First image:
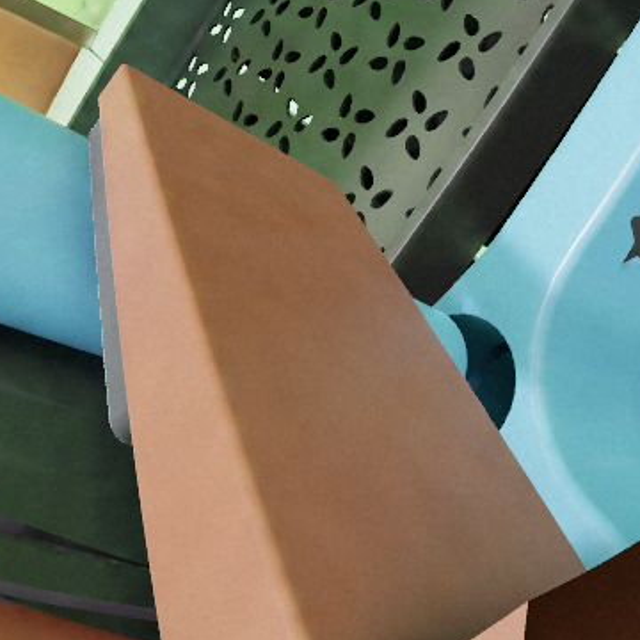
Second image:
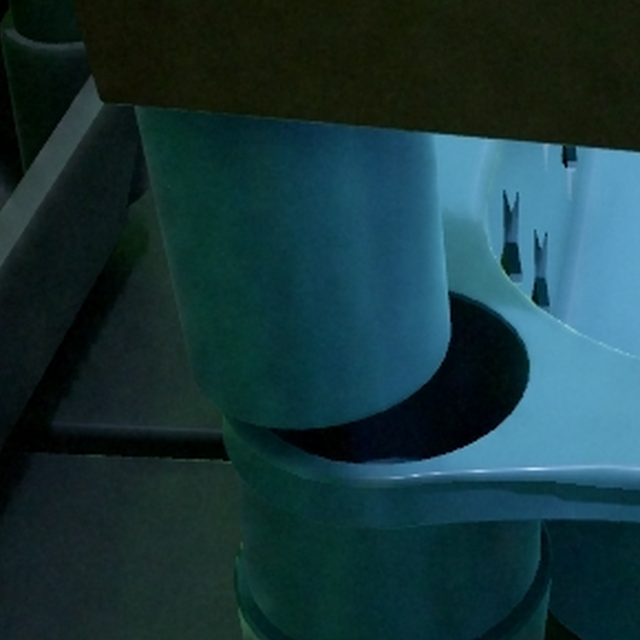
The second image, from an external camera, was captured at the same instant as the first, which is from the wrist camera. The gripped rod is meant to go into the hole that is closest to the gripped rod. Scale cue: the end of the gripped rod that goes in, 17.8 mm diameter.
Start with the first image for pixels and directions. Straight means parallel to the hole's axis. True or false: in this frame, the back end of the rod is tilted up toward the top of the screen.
True
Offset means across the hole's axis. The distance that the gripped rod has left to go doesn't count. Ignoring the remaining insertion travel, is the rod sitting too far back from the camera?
Yes.
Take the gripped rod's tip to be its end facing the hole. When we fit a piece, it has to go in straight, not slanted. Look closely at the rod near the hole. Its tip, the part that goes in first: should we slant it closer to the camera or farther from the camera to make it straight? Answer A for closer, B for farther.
B
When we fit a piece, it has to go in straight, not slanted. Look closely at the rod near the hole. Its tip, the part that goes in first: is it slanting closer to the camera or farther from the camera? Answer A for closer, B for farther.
A
